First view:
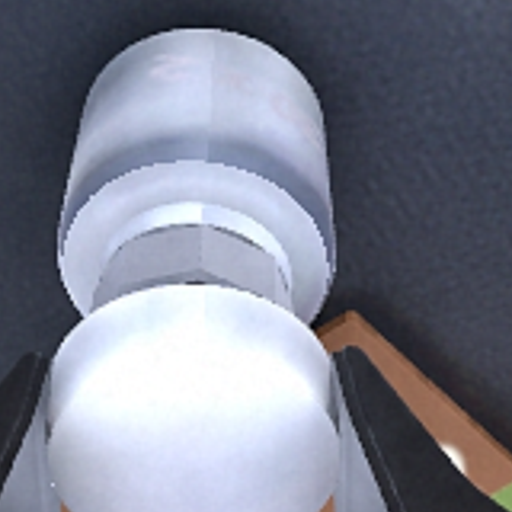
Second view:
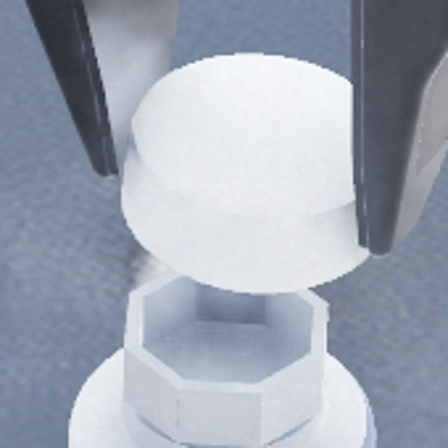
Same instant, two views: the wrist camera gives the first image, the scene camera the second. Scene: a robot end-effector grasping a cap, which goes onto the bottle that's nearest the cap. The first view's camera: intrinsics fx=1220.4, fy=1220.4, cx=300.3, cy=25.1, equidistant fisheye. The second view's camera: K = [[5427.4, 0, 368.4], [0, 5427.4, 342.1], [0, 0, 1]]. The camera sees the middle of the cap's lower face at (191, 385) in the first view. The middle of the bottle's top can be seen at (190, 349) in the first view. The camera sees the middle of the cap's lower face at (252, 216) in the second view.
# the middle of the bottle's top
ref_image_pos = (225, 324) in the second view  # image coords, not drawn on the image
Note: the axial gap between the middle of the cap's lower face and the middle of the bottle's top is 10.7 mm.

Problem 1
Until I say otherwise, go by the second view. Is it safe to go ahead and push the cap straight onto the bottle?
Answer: No. Swing the cap's back end 3.8° left, pivoting on its leading end. Shift the cap 2.4 mm left and 4.6 mm towards the camera. Then guide it straight on.
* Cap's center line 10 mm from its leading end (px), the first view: (193, 460)
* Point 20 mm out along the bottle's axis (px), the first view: (180, 493)
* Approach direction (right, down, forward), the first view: [-0.02, -0.47, 0.88]
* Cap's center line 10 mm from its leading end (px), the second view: (261, 140)
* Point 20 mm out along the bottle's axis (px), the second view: (229, 174)
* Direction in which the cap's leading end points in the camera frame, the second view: [-0.10, 0.75, 0.65]
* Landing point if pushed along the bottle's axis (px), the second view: (250, 295)
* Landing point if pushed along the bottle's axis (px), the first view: (196, 312)
